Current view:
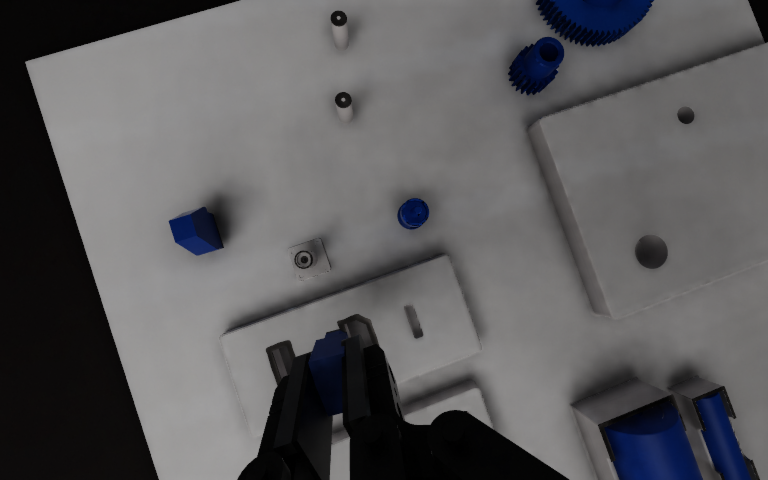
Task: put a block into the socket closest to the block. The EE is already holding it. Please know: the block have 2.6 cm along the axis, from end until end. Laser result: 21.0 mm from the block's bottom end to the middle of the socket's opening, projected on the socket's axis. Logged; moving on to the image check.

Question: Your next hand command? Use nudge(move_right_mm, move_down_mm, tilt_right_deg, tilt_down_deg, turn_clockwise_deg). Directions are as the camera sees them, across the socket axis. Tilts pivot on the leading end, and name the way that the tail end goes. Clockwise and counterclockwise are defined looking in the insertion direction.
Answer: nudge(7.6, 2.0, 0, -12, 0)

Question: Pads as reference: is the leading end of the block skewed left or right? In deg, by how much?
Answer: 0 degrees

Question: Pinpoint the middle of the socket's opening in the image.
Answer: [360, 339]

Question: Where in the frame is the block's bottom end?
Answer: [340, 348]

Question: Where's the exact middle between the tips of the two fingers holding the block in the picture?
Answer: [337, 377]

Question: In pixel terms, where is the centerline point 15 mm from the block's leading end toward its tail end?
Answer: [337, 367]

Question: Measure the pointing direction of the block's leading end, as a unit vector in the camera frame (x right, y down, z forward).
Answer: [-0.05, -0.15, 0.99]

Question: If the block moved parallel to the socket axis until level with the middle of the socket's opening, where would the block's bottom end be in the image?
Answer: [344, 335]

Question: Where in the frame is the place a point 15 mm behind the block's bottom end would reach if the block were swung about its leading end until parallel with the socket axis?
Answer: [337, 359]
